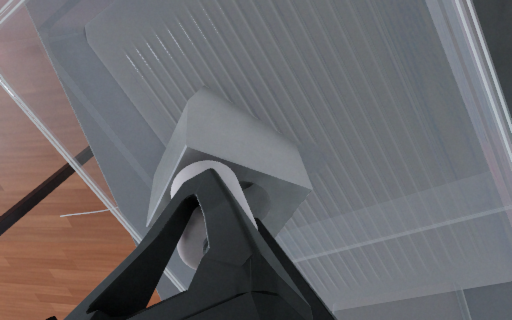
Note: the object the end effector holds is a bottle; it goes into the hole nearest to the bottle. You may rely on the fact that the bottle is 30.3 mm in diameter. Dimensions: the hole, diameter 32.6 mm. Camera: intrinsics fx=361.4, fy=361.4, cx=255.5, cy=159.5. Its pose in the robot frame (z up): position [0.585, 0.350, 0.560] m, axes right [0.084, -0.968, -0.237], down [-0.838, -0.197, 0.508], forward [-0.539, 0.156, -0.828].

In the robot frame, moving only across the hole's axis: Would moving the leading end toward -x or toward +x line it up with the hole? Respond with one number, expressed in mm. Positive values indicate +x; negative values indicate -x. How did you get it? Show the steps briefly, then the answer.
Move to the right ≈ 15.3 mm, along [0.09, -0.93, -0.36]
Move further from the camera ≈ 18.1 mm, along [-0.99, -0.07, -0.08]
x: 15.3 × 0.09 + 18.1 × -0.99 = -16.5 mm
Final answer: -16.5

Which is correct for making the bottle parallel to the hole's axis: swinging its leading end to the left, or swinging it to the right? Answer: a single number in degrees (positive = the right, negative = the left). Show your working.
Leading end at (204, 188)
10 mm back along its center line: (208, 200)
If it were straight, that would be at (205, 203)
The difference has a component of 3.3 px to the right
At about 2.34 px/mm, that's 3.3 / 2.34 = 1.4 mm
Its rear end leans asin(1.4 / 10) = 8° that way, so its leading end points to the left
Final answer: 8

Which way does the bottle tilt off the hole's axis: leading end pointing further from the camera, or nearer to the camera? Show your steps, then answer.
If it were straight, the bottle would be seen about 40° from end-on
It's seen about 34° from end-on
Its rear end leans 40 - 34 = 6° nearer to the camera, so its leading end points further from the camera
Final answer: Further

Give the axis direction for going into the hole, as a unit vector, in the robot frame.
[0.05, 0.36, -0.93]

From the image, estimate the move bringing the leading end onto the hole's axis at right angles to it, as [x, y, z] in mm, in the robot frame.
[-16.6, -15.4, -6.9]

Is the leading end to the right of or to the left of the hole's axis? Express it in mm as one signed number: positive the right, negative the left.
-15.3

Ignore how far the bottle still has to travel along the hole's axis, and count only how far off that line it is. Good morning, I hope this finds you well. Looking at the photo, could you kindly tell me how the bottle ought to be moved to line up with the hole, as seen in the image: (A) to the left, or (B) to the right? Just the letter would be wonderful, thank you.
B

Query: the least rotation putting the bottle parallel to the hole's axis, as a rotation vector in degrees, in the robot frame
[-8, -6, -3]

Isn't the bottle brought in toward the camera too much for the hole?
Yes

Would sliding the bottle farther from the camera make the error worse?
No
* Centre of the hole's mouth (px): (238, 206)
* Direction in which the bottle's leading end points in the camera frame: [-0.26, -0.48, 0.84]
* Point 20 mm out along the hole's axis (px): (242, 236)
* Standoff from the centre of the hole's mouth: 5.2 mm
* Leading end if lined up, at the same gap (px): (239, 213)
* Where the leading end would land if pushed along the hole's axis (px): (204, 181)
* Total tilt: 10 degrees
